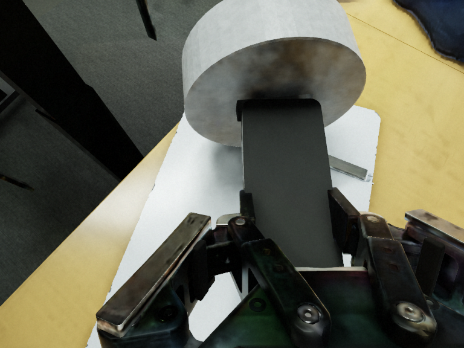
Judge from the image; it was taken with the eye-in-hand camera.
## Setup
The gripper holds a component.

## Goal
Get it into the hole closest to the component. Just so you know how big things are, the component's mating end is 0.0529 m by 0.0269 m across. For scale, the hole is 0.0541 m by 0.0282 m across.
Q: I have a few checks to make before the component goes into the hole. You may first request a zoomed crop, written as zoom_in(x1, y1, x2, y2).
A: zoom_in(184, 10, 464, 290)
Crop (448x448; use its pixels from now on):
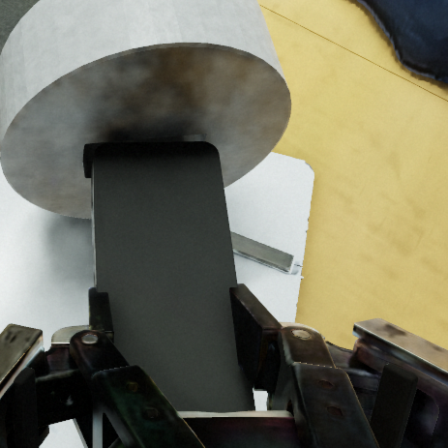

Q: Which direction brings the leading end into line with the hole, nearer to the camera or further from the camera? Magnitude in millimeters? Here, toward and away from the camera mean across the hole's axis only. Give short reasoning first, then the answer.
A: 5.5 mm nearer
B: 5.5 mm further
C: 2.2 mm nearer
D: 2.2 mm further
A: Leading end at (150, 158), hole at (141, 157)
Gap along the axis ≈ 4.7 mm
Pushed straight in, it lands at (148, 148)
Its miss has a component of 6.7 px nearer to the camera
Scale that way ≈ 1.22 px/mm
Offset = 6.7 / 1.22 = 5.5 mm
Answer: B

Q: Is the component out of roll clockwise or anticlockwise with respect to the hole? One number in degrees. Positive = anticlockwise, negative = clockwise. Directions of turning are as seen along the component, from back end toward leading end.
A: 1

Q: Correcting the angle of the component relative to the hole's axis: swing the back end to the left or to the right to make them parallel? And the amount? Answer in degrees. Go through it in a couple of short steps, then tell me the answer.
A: Leading end at (150, 158)
50 mm back along its center line: (159, 265)
If it were straight, that would be at (171, 264)
The difference has a component of 12.1 px to the left
At about 2.54 px/mm, that's 12.1 / 2.54 = 4.8 mm
Its back end leans asin(4.8 / 50) = 6° that way, so its leading end points to the right
Answer: right, 6°
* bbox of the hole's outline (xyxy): [82, 133, 208, 179]
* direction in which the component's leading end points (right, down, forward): [-0.01, -0.94, 0.33]
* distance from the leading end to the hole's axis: 6.7 mm
